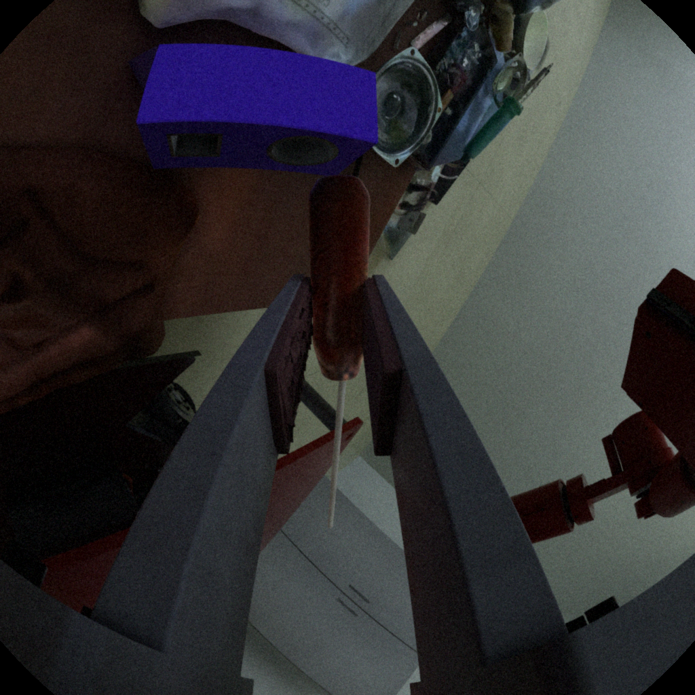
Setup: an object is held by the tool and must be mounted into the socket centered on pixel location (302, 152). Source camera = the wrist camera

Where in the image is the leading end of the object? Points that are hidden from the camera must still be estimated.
x=339, y=177
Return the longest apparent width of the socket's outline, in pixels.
61
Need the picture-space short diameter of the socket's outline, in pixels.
25
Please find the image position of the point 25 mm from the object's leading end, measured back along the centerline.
x=338, y=258
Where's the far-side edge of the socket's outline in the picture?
x=303, y=163
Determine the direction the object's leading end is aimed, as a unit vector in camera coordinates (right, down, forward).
[0.02, -0.93, -0.36]
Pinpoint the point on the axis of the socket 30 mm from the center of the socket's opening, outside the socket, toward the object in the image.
x=300, y=232
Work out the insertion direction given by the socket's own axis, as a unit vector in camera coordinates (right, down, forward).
[0.00, -0.99, -0.17]
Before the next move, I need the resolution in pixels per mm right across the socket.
2.9
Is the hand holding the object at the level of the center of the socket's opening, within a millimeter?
no
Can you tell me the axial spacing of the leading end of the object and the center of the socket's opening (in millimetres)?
15.6
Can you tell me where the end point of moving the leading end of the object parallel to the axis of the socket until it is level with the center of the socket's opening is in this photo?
x=339, y=132
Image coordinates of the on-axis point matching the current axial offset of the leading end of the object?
x=301, y=192
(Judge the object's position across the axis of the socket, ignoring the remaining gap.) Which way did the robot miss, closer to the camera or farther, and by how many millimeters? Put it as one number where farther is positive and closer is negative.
-14.8 mm
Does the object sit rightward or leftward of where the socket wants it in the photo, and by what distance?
Rightward, 11.9 mm
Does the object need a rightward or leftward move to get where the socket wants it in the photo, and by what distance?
Leftward, 11.9 mm
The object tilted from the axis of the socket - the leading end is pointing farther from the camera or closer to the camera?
closer
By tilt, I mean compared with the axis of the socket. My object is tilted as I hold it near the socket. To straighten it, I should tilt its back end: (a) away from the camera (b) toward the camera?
b
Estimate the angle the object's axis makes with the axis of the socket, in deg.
12
